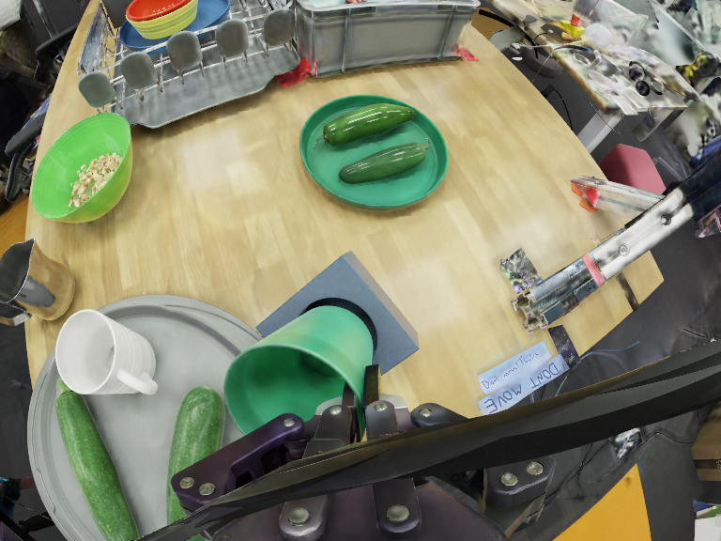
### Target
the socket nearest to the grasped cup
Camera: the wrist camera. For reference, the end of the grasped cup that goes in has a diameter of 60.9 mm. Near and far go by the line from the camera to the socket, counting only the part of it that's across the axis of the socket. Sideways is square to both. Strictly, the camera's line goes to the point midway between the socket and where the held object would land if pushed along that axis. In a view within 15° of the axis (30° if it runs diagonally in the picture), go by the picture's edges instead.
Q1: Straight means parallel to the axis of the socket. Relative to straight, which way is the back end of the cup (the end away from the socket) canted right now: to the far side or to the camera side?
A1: Far side
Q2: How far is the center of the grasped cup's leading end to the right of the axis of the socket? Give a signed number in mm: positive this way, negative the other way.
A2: 0
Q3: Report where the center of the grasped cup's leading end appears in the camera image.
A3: [332, 343]
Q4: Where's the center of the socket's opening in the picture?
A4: [334, 339]
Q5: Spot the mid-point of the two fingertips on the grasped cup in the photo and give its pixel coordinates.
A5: [363, 383]
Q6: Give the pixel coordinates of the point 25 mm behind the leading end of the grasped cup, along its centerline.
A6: [322, 359]
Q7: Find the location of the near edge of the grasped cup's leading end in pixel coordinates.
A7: [352, 311]
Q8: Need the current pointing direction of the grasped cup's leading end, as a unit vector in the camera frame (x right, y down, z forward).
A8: [0.17, -0.20, 0.96]
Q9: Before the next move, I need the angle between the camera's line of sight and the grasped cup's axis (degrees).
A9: 28 degrees
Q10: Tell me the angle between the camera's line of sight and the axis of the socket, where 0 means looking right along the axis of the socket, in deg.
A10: 22 degrees
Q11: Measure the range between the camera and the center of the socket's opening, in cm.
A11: 24.6 cm
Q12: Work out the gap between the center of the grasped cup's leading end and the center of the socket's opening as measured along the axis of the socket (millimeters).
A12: 8 mm
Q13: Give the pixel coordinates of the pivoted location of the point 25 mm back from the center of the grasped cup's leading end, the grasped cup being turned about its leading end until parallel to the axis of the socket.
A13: [324, 357]
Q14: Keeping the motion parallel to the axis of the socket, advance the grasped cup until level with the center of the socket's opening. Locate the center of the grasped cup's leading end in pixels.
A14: [334, 340]
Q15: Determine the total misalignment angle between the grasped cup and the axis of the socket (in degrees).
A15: 5 degrees
